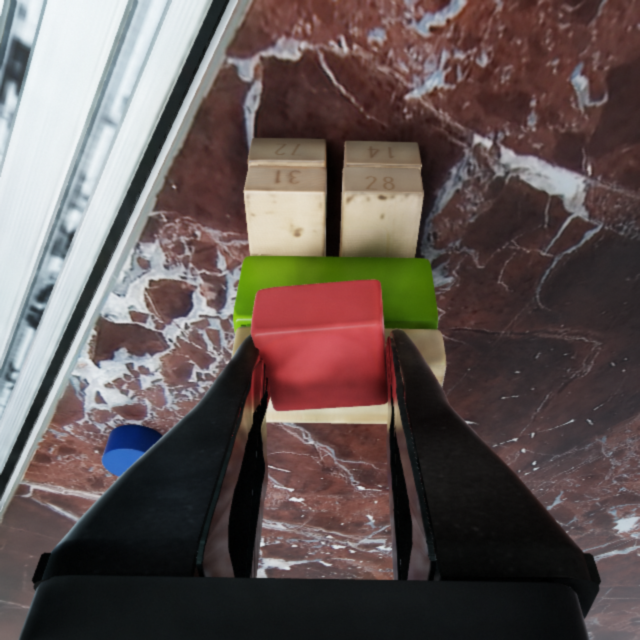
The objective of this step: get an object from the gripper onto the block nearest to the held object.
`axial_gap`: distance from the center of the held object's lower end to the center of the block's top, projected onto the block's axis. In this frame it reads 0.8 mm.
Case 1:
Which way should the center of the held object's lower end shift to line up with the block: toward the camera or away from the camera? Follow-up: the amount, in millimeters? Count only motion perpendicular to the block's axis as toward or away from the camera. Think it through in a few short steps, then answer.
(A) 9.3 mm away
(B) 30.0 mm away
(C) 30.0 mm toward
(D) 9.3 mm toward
Leading end at (325, 326), block at (337, 396)
Gap along the axis ≈ 0.8 mm
Pushed straight on, it lands at (325, 324)
Its miss has a component of 72.0 px toward the camera
Scale that way ≈ 2.4 px/mm
Offset = 72.0 / 2.4 = 30.0 mm
Final answer: B
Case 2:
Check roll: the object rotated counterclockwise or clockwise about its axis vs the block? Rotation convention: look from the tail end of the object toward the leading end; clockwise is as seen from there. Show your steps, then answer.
Across its leading end, its midline runs from (267, 330) to (383, 322)
Matched to the block, that would run from (266, 326) to (383, 326)
So it's rolled about 7° counterclockwise
Final answer: Counterclockwise
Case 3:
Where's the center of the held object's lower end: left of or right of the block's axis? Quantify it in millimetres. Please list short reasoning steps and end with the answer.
Leading end at (325, 326), block at (337, 396)
Gap along the axis ≈ 0.8 mm
Pushed straight on, it lands at (325, 324)
Its miss has a component of 13.8 px left
Scale that way ≈ 3.65 px/mm
Offset = 13.8 / 3.65 = 3.8 mm
Final answer: 3.8 mm left
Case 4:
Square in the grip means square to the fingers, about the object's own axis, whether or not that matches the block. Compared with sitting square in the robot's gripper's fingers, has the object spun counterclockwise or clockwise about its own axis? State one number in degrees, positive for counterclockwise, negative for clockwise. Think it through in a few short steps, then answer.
Across its leading end, its midline runs from (267, 330) to (383, 322)
Square in the fingers, that would run from (266, 326) to (383, 326)
So it's rolled about 7° counterclockwise
Final answer: 7
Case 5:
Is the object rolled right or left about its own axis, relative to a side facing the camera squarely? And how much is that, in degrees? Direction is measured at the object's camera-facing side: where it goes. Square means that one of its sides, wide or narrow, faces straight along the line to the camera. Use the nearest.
8° left
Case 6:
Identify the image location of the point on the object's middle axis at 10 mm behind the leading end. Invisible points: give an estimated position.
(324, 355)
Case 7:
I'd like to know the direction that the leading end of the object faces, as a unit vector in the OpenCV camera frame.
[0.02, -0.72, 0.70]
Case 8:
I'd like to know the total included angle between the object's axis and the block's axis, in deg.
1
